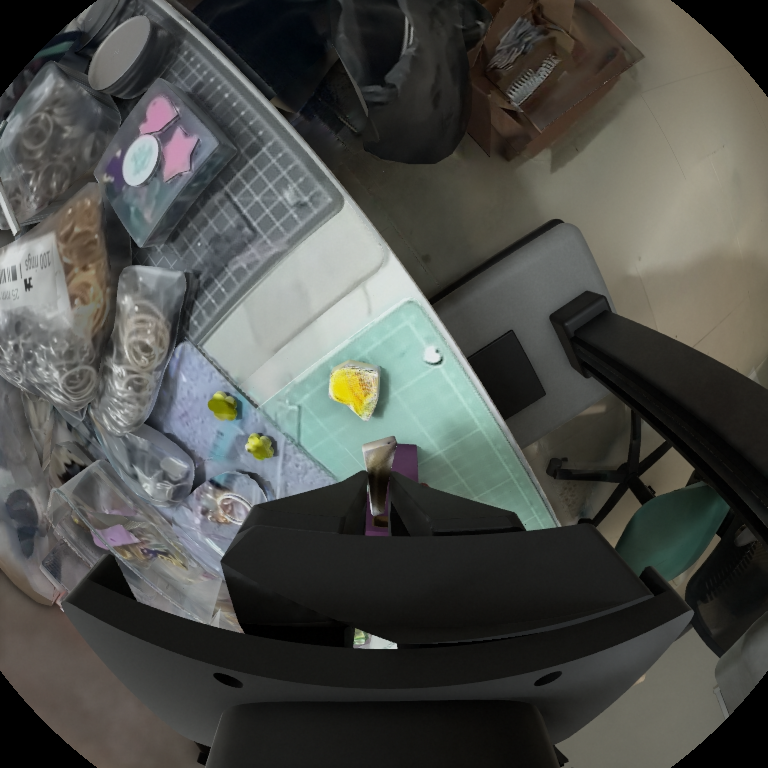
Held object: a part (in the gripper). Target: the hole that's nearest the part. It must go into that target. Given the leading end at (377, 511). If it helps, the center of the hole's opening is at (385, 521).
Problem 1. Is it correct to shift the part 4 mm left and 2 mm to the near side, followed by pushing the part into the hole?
Not yet. That move goes the wrong way. Swing the part's back end 7° to the far side, pivoting on its leading end. Roll it 18° clockwise, as seen from its back end. Move the part 4 mm right and 2 mm to the near side. Then guide it straight in.

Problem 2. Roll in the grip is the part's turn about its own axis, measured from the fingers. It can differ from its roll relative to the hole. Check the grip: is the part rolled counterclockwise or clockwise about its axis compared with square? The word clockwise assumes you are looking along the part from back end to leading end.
counterclockwise

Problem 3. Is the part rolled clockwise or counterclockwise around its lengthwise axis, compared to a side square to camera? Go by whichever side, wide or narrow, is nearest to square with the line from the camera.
counterclockwise

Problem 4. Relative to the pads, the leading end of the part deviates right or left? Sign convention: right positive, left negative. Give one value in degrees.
1
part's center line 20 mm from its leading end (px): (378, 482)
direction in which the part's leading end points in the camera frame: [-0.04, 0.86, 0.50]
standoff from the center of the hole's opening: 5 mm
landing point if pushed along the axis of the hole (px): (377, 518)
